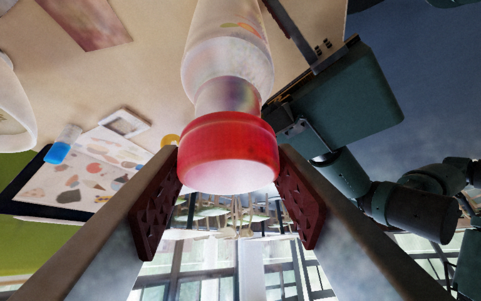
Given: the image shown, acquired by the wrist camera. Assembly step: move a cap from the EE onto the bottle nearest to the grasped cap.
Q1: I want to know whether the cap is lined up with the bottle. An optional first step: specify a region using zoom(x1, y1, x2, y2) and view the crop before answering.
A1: zoom(140, 10, 340, 210)
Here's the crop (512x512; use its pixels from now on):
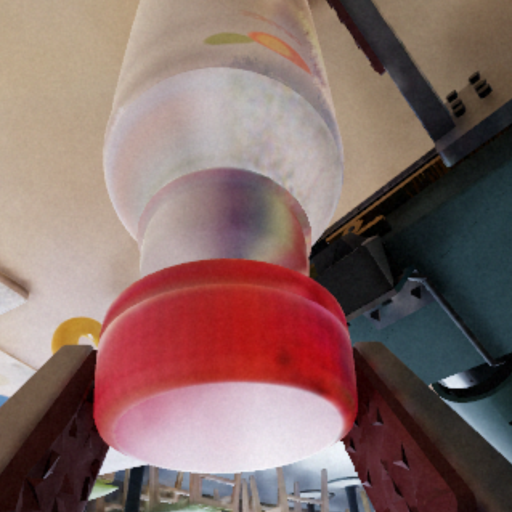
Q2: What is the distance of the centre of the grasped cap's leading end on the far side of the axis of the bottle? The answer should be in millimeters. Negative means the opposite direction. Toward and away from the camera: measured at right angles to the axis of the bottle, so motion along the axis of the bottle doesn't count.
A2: -7.8
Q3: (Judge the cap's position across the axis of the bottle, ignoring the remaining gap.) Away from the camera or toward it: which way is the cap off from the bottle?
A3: toward
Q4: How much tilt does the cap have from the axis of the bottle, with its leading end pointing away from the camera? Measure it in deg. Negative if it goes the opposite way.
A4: -0.1
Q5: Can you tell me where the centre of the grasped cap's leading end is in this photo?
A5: [226, 344]
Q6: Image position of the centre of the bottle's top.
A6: [225, 289]
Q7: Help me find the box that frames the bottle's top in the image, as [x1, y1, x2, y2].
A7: [139, 221, 309, 338]
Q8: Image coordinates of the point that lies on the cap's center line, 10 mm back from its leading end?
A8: [228, 395]
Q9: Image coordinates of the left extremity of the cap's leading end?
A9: [105, 345]
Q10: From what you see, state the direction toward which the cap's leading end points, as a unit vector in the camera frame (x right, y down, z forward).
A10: [-0.06, -0.84, 0.53]
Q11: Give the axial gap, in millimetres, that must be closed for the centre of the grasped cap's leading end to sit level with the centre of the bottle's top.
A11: 19.5 mm
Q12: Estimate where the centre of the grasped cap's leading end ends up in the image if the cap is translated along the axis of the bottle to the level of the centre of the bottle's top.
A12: [227, 263]
